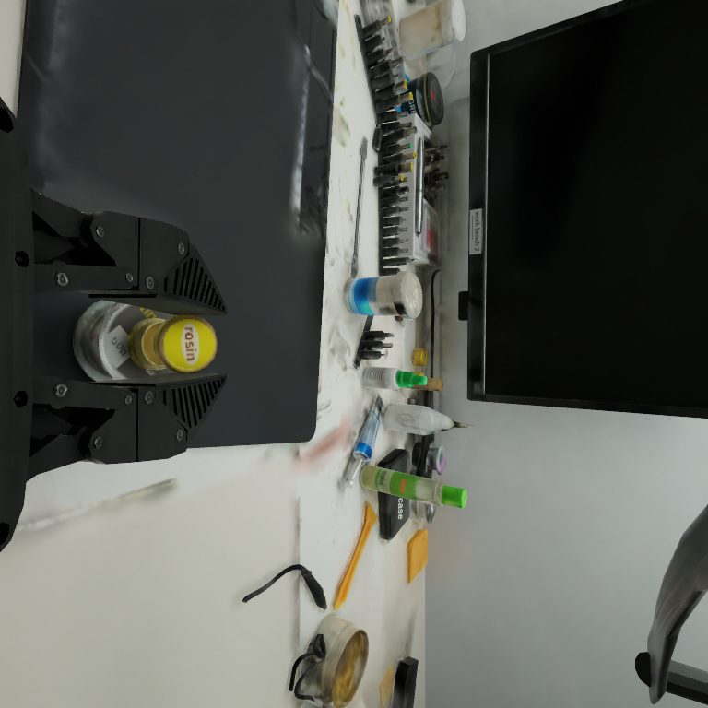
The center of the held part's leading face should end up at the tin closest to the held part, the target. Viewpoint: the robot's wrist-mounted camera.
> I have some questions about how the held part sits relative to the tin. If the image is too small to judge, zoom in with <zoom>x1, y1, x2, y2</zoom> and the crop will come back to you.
<zoom>110, 280, 270, 440</zoom>
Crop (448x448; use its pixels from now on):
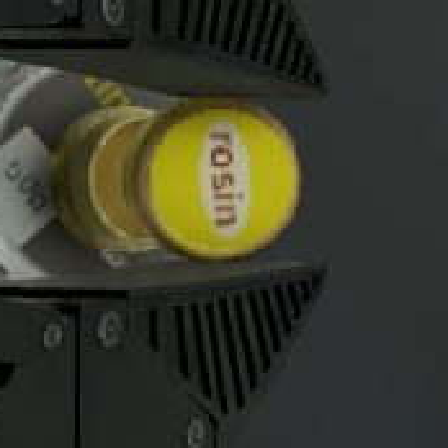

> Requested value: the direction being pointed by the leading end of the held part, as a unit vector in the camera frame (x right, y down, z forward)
[-0.64, -0.01, 0.77]

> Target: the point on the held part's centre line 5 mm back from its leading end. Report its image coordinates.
(218, 179)

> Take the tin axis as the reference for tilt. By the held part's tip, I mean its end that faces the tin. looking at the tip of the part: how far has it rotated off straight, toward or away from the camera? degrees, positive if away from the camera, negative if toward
+18°

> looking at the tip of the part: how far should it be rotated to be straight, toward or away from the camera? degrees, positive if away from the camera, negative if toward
-18°

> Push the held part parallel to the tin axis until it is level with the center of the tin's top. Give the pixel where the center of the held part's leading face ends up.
(123, 178)

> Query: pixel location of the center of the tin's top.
(152, 179)

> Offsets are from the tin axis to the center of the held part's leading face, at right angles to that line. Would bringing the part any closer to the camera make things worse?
Yes

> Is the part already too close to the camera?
Yes

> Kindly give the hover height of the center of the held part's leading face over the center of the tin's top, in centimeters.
2.74

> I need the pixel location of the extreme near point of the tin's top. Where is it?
(87, 178)

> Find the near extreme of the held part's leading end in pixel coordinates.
(122, 178)

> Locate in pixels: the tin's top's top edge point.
(152, 112)

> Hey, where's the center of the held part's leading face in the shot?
(210, 179)

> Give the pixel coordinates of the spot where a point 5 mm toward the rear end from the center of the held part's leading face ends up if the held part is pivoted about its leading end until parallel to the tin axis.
(227, 179)
